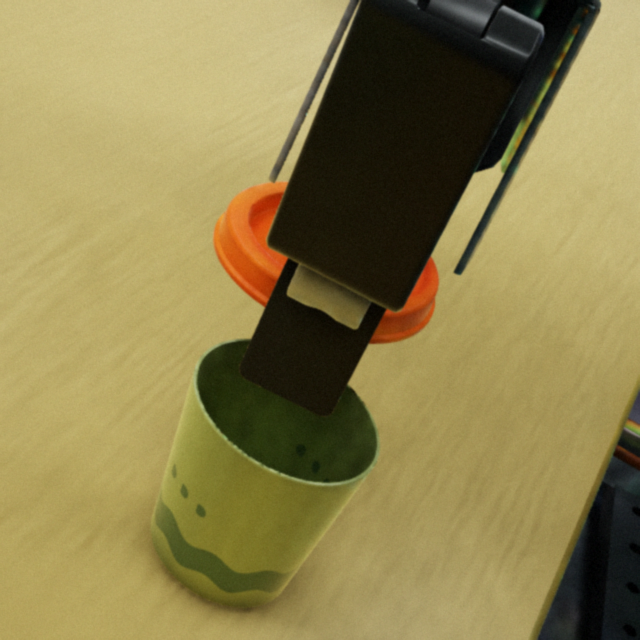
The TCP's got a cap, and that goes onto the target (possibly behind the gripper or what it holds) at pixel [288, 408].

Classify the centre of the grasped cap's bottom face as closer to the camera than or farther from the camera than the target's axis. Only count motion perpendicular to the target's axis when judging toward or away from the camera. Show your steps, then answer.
Lower end at x=323, y=271, target at x=288, y=408
Gap along the axis ≈ 24.7 mm
Pushed straight on, it lands at x=280, y=352
Its miss has a component of 45.2 px farther from the camera
Scale that way ≈ 2.54 px/mm
Offset = 45.2 / 2.54 = 17.8 mm
Answer: Farther

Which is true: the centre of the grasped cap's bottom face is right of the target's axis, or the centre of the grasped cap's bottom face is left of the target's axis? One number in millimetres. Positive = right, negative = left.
-7.7

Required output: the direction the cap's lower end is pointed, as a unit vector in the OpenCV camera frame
[-0.33, 0.77, 0.54]
